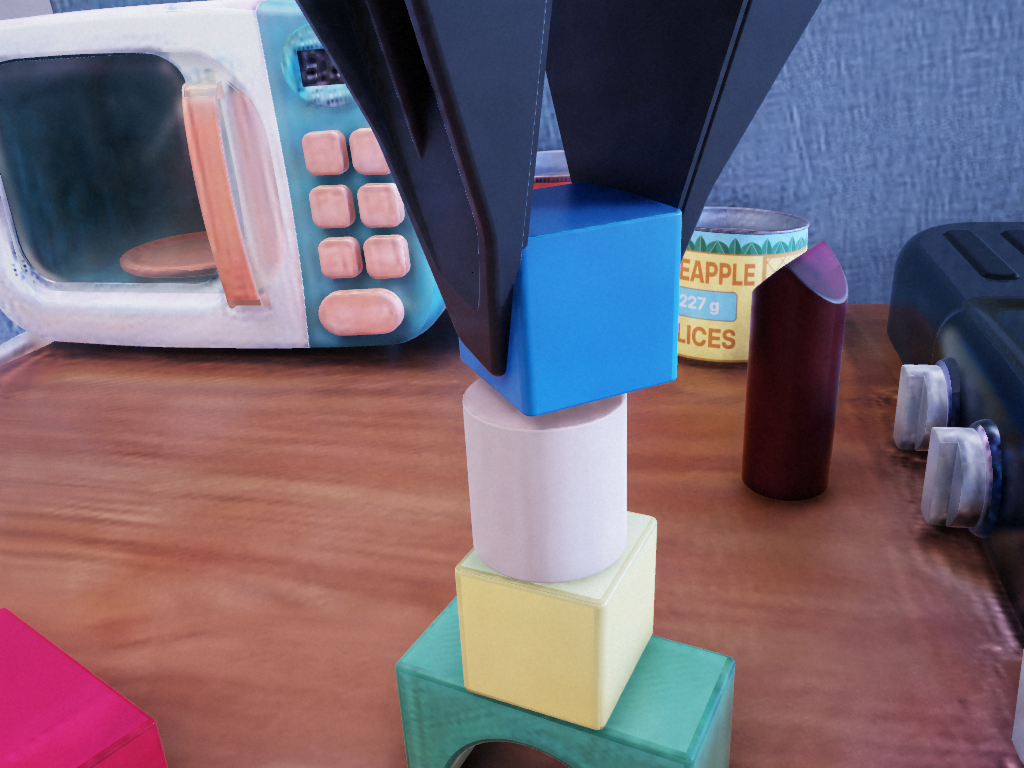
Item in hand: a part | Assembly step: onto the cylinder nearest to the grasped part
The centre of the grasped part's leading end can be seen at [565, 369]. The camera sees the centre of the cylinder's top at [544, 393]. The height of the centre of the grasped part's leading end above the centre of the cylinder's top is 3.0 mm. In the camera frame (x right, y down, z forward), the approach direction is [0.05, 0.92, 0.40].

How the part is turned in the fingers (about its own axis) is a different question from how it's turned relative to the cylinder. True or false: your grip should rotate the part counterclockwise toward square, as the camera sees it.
True
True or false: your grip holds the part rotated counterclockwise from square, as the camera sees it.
False
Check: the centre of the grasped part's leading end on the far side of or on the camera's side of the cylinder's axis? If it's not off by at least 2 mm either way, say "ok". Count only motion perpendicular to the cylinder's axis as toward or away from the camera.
Far side
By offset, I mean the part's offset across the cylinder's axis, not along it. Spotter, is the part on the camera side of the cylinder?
No
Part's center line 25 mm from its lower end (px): [561, 229]
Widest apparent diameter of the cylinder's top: 164 px
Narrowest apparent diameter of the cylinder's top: 67 px
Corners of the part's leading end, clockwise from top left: [457, 358], [596, 328], [681, 380], [526, 419]
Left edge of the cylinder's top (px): [461, 395]
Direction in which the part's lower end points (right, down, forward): [0.05, 0.91, 0.41]
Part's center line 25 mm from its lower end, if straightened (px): [561, 229]
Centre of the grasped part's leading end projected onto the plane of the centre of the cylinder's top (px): [565, 384]
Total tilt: 0.8°
